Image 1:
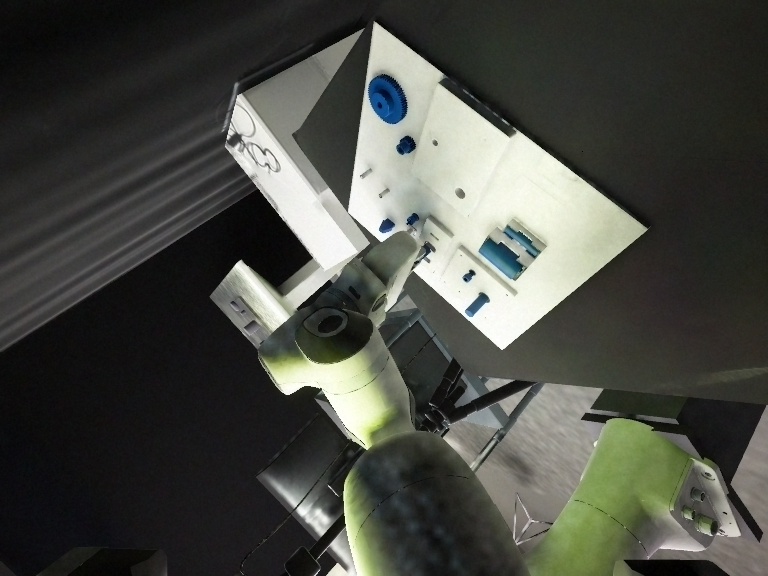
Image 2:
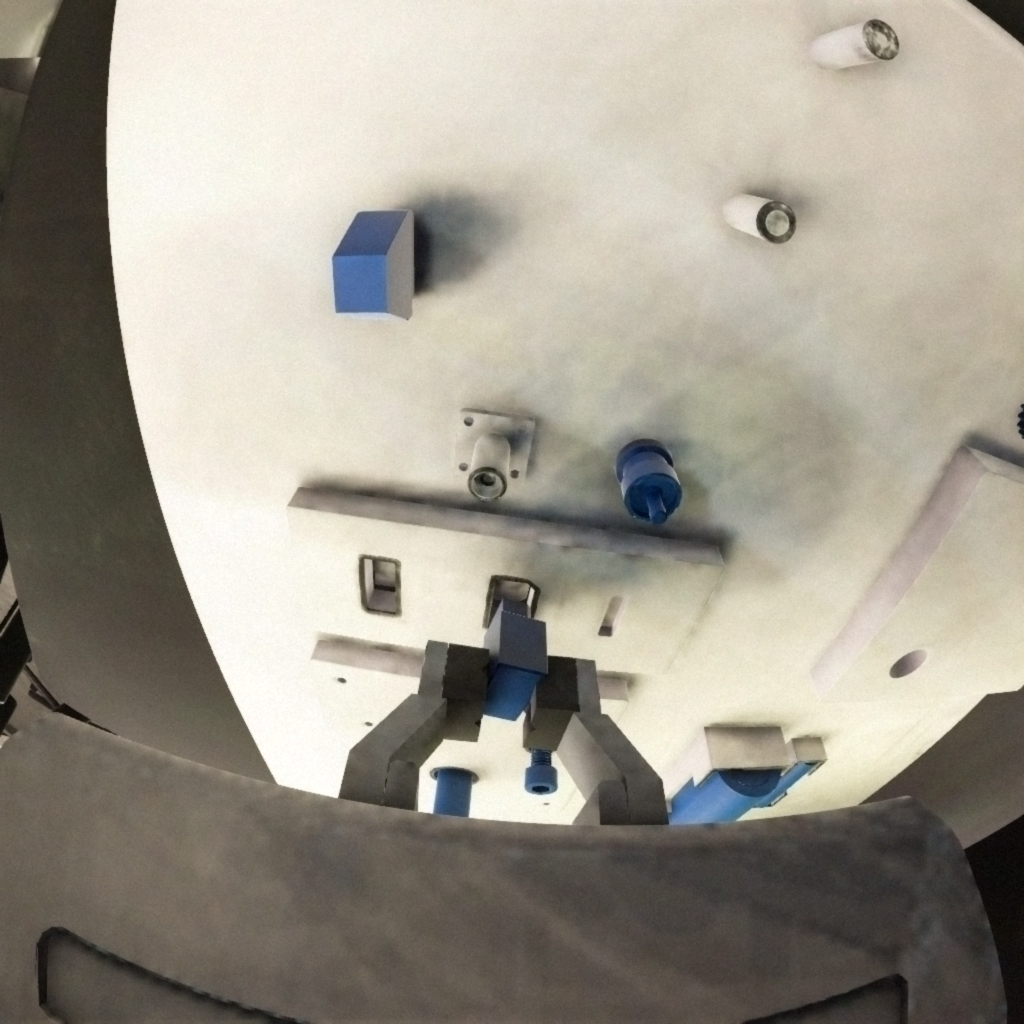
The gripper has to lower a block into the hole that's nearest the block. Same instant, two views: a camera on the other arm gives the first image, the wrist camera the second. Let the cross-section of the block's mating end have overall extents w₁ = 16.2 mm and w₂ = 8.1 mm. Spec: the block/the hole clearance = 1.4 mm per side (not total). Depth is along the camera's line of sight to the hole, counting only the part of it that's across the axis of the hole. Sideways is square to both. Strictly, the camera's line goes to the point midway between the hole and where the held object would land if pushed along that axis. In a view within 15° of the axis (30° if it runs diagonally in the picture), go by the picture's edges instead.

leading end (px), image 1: x=427, y=248
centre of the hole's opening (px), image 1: x=430, y=246
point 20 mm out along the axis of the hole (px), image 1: x=422, y=253
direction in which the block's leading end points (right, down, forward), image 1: [0.71, -0.56, 0.42]
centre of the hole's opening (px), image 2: x=510, y=607
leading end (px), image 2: x=507, y=621
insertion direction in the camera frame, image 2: [0.04, -0.60, 0.80]
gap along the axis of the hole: 6.0 mm
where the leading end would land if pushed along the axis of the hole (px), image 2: x=508, y=605
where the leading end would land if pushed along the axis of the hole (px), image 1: x=429, y=246
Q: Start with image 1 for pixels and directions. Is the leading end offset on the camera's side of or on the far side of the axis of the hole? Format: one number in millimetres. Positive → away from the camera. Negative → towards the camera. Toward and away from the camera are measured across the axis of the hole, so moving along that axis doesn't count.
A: 0.8
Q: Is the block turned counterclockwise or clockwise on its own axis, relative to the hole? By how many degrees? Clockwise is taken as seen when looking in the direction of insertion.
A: 11.6° clockwise
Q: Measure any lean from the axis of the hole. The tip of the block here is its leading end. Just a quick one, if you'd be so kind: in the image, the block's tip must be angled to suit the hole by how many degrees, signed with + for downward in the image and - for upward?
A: -3.2°
